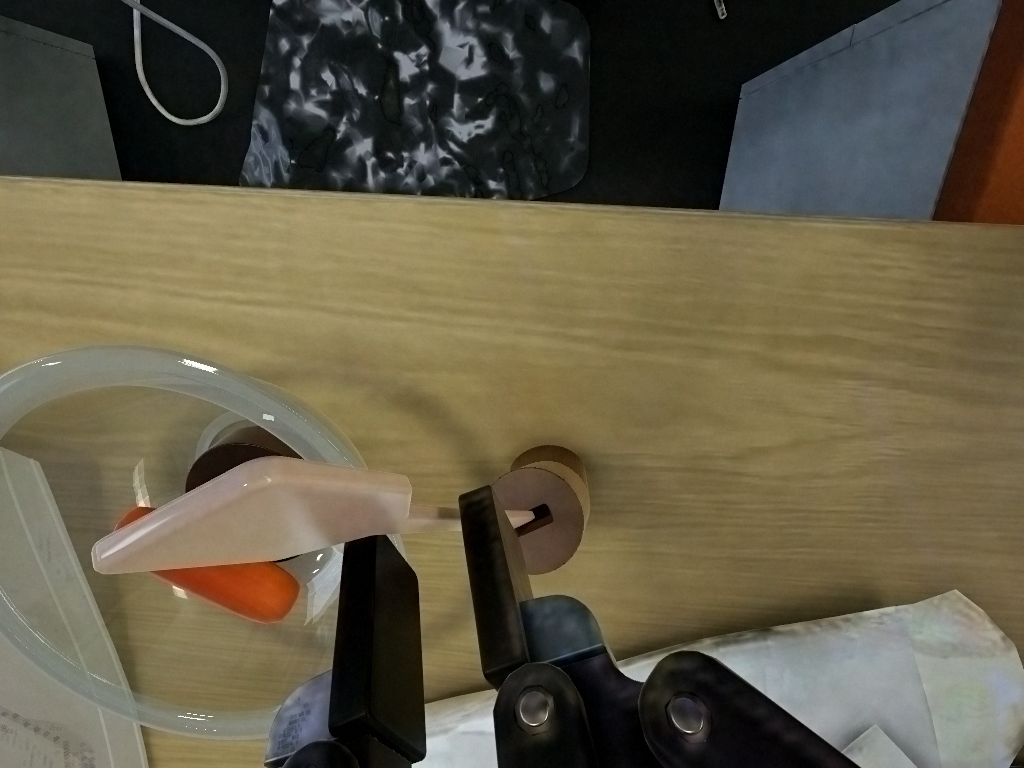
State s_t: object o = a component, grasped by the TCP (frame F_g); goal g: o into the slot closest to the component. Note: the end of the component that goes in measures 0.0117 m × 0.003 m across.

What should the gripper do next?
Swing the component's tail end 2.9° right and 9.1° down in the image, pivoting on its leading end. Shift the component 3.0 mm right. Then push it straight in.

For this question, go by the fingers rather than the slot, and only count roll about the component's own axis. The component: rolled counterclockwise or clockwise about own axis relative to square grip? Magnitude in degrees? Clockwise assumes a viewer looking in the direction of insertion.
counterclockwise, 5.5°

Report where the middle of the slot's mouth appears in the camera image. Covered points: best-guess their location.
[530, 520]

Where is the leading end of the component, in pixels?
[520, 521]

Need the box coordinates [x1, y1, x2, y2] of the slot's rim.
[506, 502, 554, 538]

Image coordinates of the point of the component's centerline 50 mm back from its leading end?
[478, 520]

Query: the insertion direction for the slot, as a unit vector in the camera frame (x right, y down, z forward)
[0.20, 0.09, 0.98]

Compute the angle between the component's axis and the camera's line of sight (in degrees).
13.1°

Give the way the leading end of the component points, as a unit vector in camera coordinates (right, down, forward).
[0.24, 0.25, 0.94]

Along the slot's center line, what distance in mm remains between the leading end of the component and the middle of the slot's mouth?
Unclear from nearly end-on: about 0 to 7 mm. A side view would settle it.

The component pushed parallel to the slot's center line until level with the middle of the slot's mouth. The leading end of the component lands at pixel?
[522, 519]
